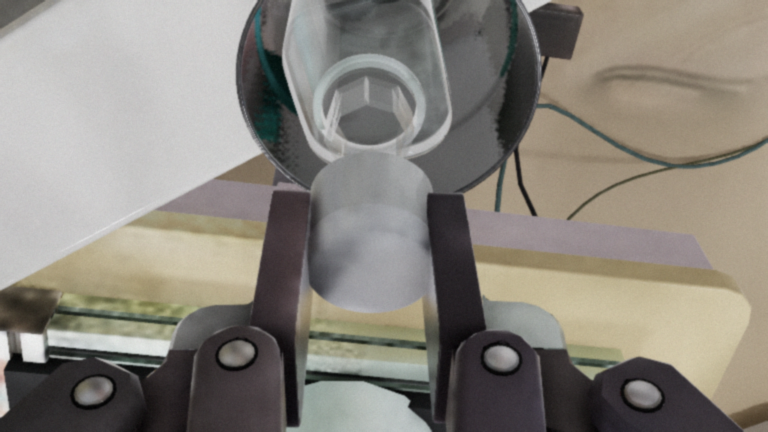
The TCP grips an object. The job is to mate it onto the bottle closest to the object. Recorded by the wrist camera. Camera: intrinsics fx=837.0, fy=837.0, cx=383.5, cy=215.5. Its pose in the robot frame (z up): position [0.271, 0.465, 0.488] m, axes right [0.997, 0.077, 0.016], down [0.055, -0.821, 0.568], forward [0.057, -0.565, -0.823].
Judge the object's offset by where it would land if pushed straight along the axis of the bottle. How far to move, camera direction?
2.8 mm toward the camera.
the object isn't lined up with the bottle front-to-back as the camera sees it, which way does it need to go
forward, toward the camera
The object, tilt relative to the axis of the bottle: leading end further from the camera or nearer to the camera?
nearer
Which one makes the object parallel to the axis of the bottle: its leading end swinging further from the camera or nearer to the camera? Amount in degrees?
further, 12°
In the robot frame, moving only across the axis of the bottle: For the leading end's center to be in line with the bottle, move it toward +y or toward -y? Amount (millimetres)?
+y, 2.8 mm
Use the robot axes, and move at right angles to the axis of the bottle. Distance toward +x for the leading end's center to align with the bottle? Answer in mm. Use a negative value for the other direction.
-0.6
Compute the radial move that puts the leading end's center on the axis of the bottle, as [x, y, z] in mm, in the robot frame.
[-0.6, 2.8, 0.0]
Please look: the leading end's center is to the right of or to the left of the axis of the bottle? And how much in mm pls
right, 0.4 mm
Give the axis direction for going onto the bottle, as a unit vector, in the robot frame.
[0.00, 0.00, -1.00]
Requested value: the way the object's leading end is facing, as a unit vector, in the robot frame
[-0.01, 0.21, -0.98]
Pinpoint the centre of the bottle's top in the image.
(369,139)
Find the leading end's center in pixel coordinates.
(371,195)
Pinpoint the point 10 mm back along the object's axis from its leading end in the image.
(371,235)
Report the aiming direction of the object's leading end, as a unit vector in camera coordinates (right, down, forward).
[-0.01, -0.73, 0.68]
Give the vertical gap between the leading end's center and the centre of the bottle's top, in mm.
16.7 mm
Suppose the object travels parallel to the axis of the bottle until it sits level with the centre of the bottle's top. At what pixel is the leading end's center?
(371,151)
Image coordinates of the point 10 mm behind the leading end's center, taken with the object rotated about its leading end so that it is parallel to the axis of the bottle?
(371,226)
